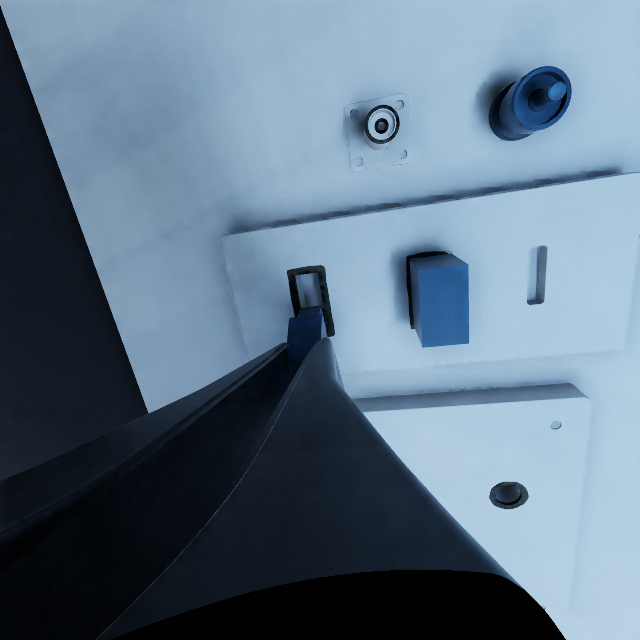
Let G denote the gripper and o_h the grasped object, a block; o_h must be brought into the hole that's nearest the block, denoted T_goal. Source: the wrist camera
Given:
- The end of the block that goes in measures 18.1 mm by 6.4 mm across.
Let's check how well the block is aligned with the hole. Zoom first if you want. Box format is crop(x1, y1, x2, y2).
crop(230, 240, 400, 410)
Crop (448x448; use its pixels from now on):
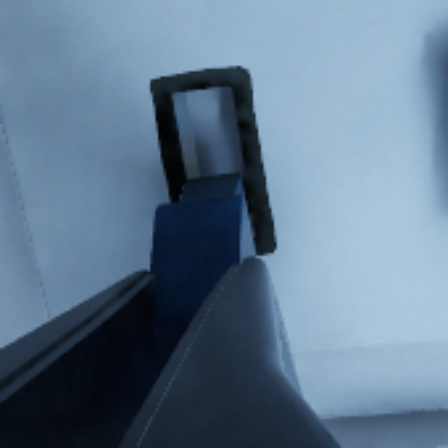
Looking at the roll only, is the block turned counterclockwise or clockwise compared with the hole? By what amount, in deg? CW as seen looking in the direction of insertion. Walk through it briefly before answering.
Across its leading end, its midline runs from (201, 249) to (253, 242)
Matched to the hole, that would run from (201, 248) to (253, 242)
So it's rolled about 1° counterclockwise
So: counterclockwise, 1 degree
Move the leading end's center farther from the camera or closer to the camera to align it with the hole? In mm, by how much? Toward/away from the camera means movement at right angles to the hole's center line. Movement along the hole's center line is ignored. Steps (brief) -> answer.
Leading end at (227, 245), hole at (213, 167)
Gap along the axis ≈ 3.4 mm
Pushed straight in, it lands at (230, 235)
Its miss has a component of 57.5 px farther from the camera
Scale that way ≈ 7.75 px/mm
Offset = 57.5 / 7.75 = 7.4 mm
So: closer, 7.4 mm
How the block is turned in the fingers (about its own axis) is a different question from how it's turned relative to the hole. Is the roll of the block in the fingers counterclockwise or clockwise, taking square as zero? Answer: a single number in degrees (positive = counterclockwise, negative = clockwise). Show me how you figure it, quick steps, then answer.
Across its leading end, its midline runs from (201, 249) to (253, 242)
Square in the fingers, that would run from (201, 249) to (253, 242)
So it's rolled about 0°
So: 0
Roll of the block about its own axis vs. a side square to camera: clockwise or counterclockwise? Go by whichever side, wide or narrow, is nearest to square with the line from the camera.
counterclockwise
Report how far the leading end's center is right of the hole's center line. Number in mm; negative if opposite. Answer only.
4.7
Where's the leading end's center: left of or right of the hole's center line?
right
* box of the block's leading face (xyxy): [185, 171, 266, 314]
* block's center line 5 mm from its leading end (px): (223, 265)
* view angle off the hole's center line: 19 degrees
